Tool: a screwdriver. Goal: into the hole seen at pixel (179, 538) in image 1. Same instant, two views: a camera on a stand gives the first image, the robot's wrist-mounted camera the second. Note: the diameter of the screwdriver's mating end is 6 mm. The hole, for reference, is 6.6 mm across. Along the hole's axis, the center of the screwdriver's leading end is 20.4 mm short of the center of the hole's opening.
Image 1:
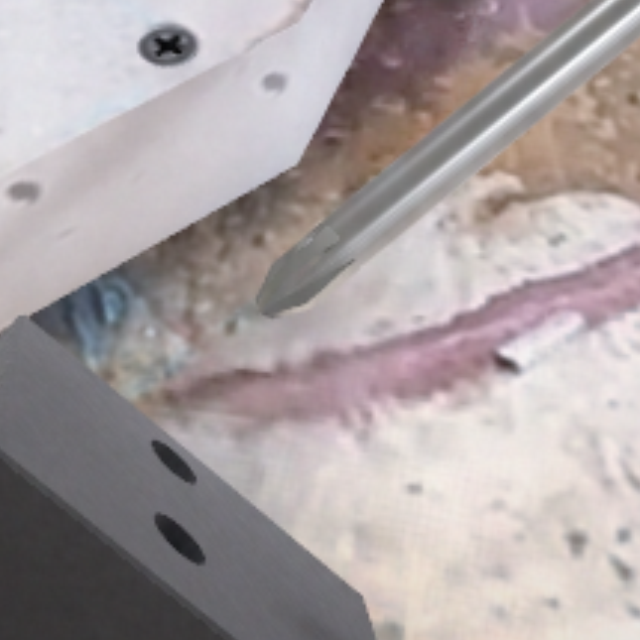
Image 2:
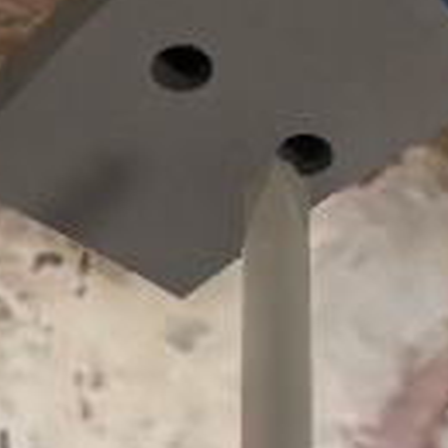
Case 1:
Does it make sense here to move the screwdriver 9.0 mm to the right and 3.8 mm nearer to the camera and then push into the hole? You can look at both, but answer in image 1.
No. Tilt the screwdriver's back end 7 deg to the left and 13 deg nearer to the camera, pivoting on its leading end. Then make that move, and slide it straight in.
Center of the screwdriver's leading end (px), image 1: (261, 311)
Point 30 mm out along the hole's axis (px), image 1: (396, 307)
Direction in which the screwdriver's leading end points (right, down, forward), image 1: [-0.77, 0.62, -0.12]
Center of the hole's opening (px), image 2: (181, 68)
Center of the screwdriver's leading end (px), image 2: (277, 162)
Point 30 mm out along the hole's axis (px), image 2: (165, 233)
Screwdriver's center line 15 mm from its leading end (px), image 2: (276, 288)
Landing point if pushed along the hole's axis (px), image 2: (275, 60)
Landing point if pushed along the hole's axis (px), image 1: (119, 463)

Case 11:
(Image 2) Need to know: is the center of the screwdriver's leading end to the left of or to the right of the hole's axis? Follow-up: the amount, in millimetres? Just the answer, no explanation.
9.7 mm right

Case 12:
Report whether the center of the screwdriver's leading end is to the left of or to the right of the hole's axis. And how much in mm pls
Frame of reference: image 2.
9.7 mm right

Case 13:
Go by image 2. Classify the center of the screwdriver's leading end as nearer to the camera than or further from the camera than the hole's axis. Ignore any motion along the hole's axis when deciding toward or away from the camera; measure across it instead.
Nearer

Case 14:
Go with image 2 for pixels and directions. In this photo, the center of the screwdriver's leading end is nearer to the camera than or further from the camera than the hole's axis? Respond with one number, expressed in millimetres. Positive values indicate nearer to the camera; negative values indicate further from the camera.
1.5
